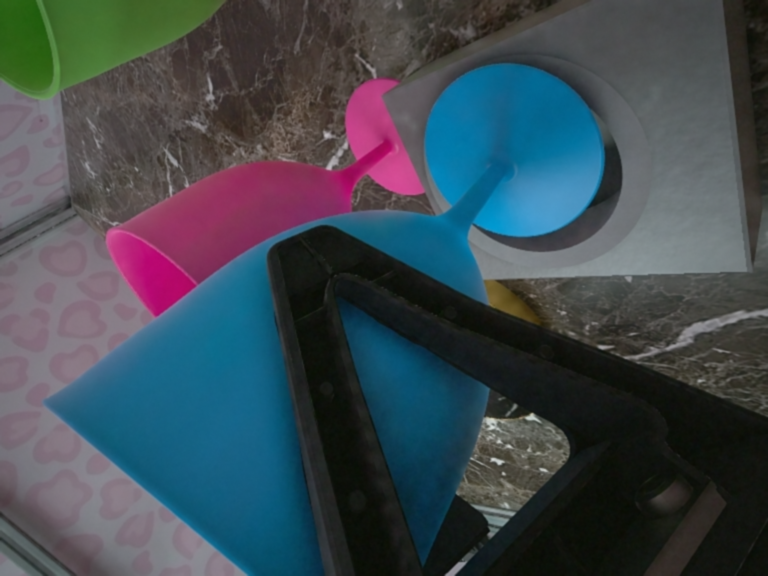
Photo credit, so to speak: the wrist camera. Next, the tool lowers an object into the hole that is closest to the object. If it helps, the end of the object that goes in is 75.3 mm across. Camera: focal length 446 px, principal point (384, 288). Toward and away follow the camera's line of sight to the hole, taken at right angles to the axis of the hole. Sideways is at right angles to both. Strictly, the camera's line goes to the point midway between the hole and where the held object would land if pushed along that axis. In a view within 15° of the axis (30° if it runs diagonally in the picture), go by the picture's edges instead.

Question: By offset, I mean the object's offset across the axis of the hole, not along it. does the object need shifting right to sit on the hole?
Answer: yes

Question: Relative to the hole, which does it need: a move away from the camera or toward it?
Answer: away
